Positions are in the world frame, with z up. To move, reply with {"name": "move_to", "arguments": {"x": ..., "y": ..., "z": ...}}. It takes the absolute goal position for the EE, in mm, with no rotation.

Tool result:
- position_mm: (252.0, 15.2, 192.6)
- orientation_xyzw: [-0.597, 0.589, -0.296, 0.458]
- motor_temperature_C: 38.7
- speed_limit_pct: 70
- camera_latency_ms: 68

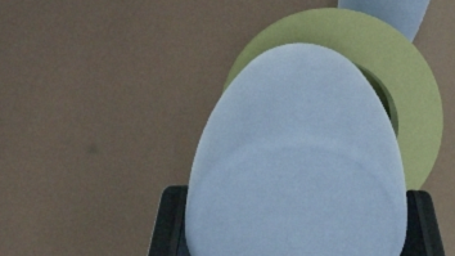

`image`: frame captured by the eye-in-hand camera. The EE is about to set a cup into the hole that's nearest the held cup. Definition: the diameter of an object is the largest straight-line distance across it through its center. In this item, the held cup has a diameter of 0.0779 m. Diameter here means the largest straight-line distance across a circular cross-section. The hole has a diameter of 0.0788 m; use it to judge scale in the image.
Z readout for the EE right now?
192.6
